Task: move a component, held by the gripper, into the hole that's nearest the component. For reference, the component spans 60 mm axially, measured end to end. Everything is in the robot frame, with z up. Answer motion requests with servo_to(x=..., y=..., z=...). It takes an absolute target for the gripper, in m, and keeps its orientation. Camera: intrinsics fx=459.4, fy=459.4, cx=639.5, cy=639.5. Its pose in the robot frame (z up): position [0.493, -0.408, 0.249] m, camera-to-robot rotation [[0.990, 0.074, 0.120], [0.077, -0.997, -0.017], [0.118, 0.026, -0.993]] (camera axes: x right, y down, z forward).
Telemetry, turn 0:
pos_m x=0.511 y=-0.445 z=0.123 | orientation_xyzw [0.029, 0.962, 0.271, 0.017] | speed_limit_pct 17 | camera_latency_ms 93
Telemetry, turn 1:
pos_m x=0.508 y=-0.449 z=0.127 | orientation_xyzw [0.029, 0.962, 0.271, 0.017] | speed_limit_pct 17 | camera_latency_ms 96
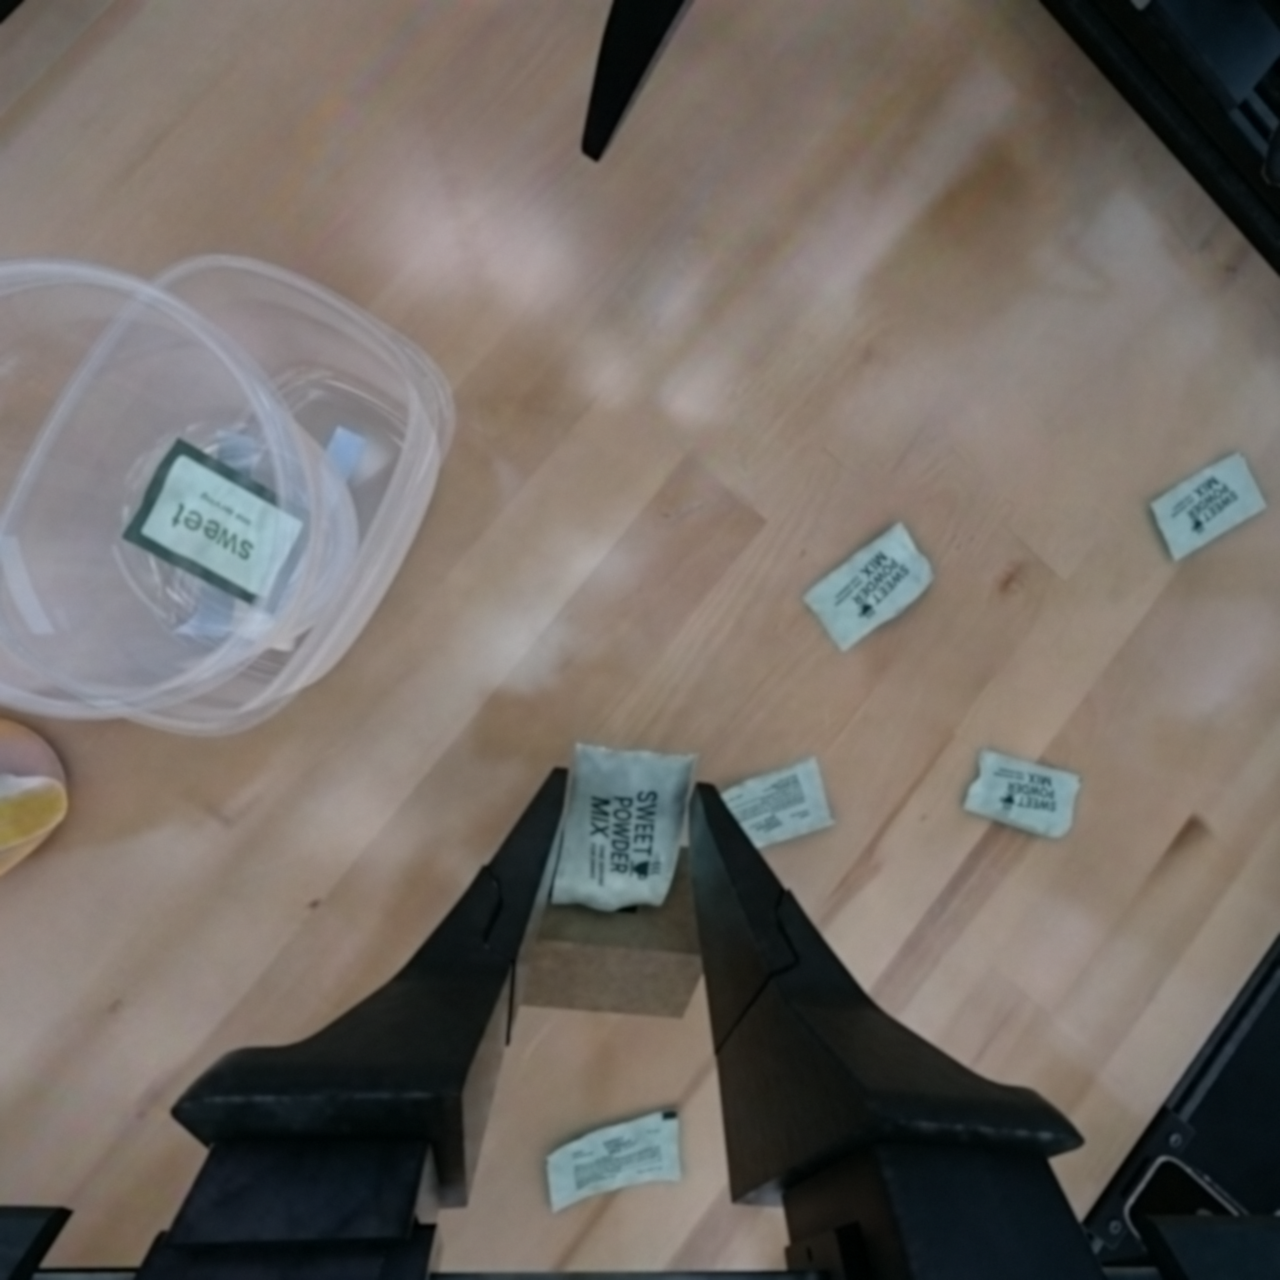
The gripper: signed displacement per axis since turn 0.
x=-0.003 y=-0.004 z=0.004
